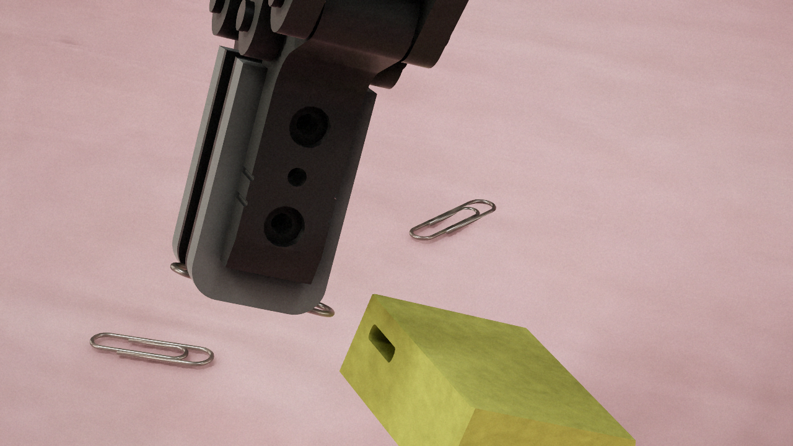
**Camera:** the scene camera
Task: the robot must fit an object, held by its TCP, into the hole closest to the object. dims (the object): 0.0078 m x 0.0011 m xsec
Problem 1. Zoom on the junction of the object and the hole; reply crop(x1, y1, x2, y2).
crop(280, 250, 430, 400)
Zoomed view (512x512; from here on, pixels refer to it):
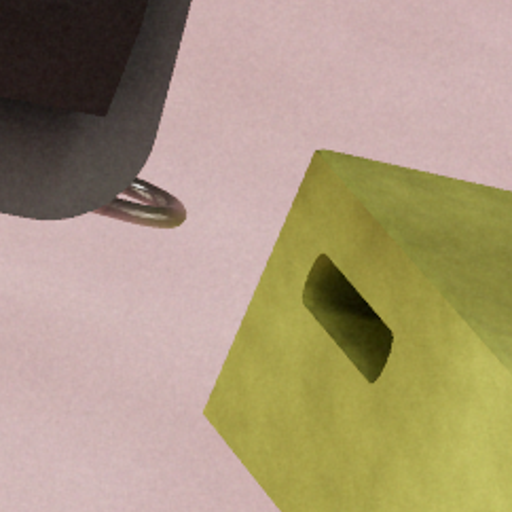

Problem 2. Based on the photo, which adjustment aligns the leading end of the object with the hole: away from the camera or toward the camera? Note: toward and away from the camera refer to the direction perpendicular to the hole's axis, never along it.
toward

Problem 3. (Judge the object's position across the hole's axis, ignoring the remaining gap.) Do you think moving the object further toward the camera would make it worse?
No

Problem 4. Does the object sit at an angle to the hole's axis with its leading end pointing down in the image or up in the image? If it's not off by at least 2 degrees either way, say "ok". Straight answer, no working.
down

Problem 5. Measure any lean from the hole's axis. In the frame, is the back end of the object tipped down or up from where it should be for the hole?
up

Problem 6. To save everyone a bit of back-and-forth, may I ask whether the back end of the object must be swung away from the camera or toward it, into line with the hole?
Toward

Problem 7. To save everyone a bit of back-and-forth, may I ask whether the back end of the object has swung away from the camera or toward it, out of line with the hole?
Away

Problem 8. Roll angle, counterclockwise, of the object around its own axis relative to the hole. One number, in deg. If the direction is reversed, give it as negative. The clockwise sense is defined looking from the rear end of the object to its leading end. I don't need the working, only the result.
9

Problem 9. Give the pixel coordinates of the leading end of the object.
[184, 213]

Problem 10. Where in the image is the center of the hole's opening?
[347, 317]

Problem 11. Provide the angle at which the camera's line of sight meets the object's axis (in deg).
73 degrees

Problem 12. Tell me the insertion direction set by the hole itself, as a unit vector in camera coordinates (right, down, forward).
[0.84, 0.21, 0.51]

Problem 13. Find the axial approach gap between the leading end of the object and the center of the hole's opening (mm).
9.3 mm

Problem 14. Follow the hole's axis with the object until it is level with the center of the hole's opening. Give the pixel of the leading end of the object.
[347, 248]
